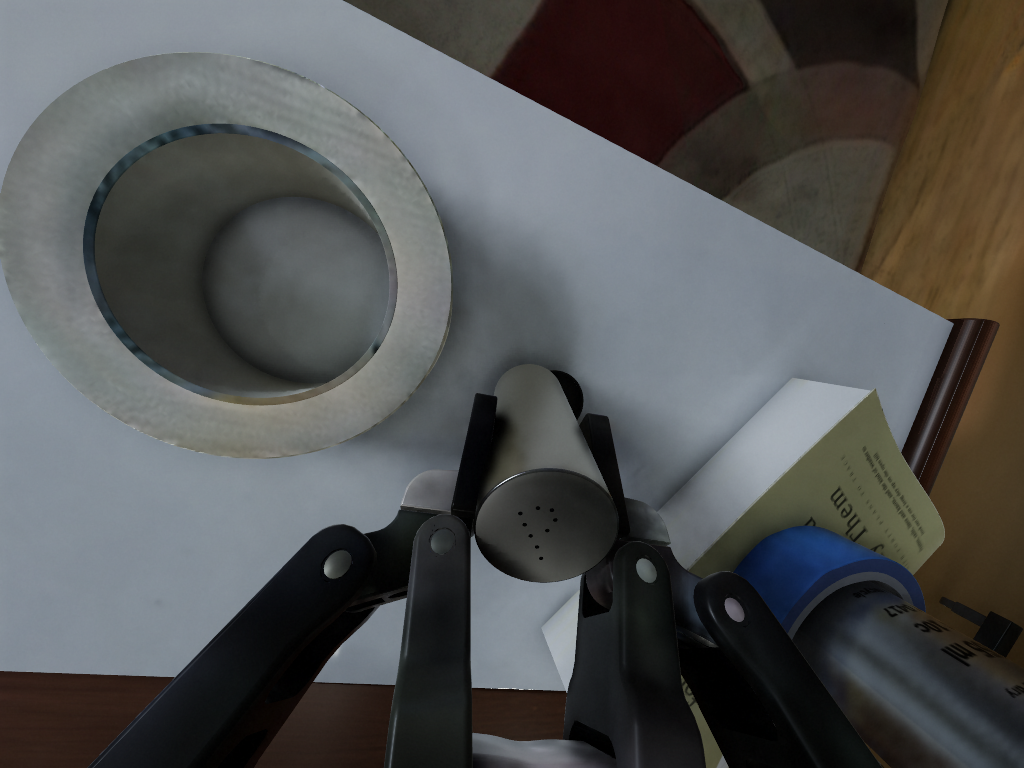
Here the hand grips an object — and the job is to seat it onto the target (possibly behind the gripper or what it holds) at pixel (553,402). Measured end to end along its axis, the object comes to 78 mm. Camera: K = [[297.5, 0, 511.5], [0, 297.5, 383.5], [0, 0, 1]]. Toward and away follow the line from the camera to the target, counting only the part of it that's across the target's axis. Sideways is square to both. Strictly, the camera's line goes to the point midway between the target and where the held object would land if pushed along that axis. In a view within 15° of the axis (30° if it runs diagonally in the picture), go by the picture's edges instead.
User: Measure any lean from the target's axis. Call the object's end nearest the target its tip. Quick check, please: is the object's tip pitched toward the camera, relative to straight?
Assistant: No

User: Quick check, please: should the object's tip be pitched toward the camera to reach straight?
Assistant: Yes

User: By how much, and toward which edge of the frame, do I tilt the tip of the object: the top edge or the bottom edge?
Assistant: 16.2° toward the bottom edge

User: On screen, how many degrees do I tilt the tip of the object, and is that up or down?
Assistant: 16.2°, down

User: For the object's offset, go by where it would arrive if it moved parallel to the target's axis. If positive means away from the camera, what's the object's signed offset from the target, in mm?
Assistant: -15.4 mm

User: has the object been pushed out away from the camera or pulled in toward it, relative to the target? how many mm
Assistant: pulled in toward the camera, 15.4 mm

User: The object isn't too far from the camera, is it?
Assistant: No, it isn't.
